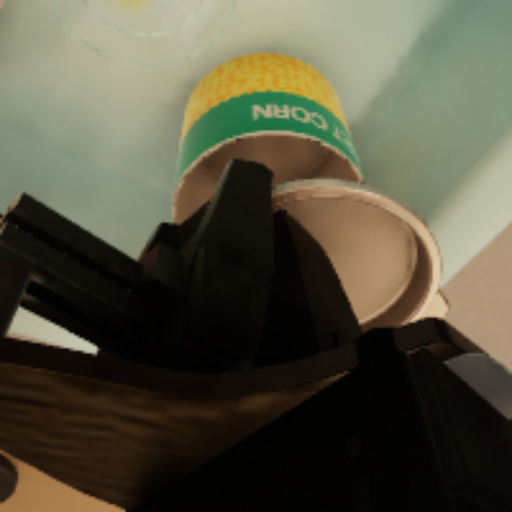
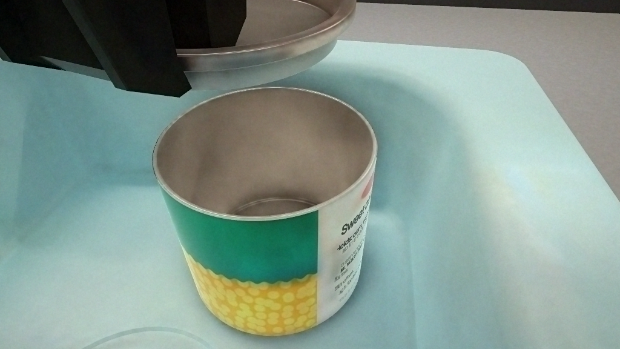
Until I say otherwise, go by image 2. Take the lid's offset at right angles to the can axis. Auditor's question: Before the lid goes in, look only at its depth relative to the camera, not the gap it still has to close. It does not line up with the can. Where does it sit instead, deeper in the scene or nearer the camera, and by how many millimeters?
Deeper in the scene, 8.9 mm
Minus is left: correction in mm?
6.9 mm
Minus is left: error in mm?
-6.9 mm
